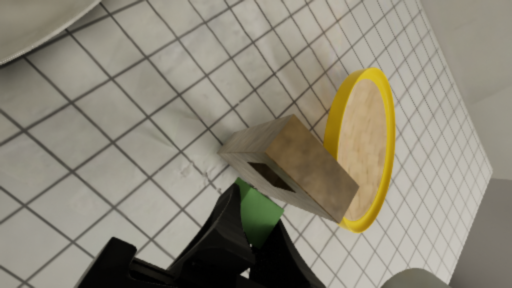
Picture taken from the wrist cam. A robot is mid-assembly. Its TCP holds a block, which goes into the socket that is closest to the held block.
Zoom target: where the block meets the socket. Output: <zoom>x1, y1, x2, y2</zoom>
<zoom>210, 130, 310, 230</zoom>
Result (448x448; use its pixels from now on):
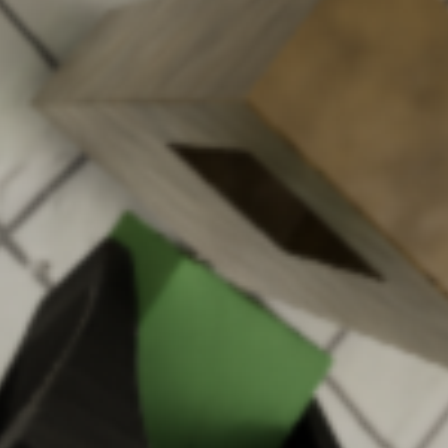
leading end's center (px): (223, 278)
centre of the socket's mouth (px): (268, 208)
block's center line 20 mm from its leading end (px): (158, 375)
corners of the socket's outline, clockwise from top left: (162, 142), (248, 150), (390, 284), (283, 252)
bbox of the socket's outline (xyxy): [162, 142, 390, 284]
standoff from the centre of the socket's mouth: 14 mm
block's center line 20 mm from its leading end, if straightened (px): (154, 374)
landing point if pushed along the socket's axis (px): (268, 215)
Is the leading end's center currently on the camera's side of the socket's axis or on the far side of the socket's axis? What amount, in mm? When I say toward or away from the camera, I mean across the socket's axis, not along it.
Unclear from this view: somewhere between 3 mm to the camera's side and 12 mm to the far side. I'd look again from closer, or from another side.
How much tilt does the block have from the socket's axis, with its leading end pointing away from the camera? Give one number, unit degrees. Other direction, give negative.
-9
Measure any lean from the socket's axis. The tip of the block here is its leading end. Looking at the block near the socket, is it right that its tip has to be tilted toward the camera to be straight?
No
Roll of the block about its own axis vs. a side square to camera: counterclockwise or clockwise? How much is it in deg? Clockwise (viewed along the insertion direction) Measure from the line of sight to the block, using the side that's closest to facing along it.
clockwise, 27 degrees
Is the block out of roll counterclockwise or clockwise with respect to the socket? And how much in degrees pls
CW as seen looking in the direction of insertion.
clockwise, 1 degree
